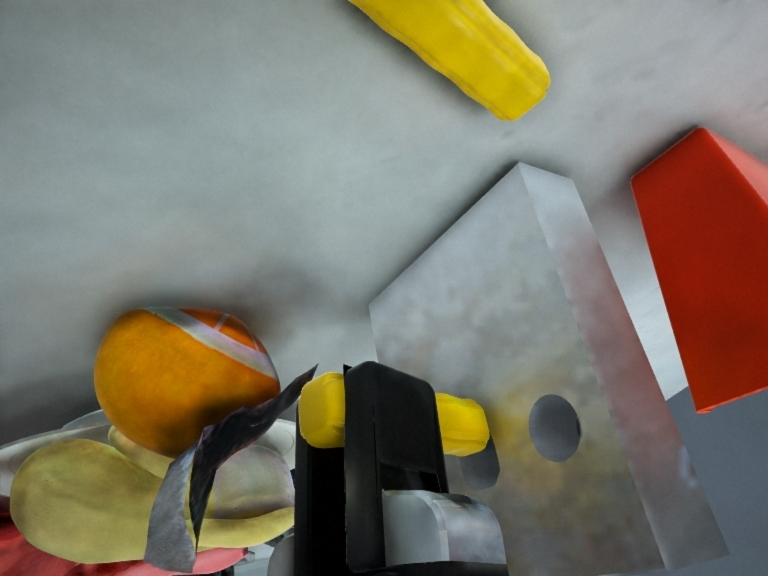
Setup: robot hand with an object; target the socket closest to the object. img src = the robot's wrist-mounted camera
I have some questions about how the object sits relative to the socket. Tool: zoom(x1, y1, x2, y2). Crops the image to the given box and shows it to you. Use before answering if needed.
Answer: zoom(360, 310, 580, 530)
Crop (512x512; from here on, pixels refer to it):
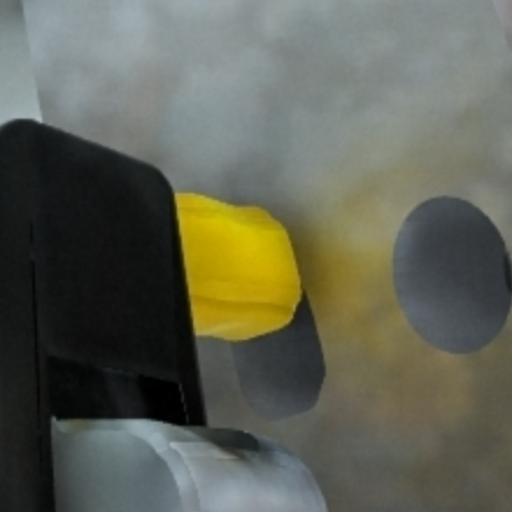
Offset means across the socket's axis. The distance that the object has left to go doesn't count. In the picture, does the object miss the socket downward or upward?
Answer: It misses upward in the picture.
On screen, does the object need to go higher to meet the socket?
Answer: No
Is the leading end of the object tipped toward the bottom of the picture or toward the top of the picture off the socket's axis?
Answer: down
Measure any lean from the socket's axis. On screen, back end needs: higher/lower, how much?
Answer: Lower, 5°
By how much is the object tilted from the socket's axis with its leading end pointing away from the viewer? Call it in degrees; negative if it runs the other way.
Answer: 15
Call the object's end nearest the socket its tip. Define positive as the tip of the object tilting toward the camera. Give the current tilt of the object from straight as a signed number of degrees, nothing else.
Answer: -15
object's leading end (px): x=258, y=275
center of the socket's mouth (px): x=273, y=343
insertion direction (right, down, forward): [0.85, 0.12, 0.51]
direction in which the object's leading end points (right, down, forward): [0.69, 0.26, 0.68]
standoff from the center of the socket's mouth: 1.8 mm
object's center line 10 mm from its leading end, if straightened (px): x=187, y=276
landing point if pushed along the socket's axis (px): x=271, y=274
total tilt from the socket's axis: 15°
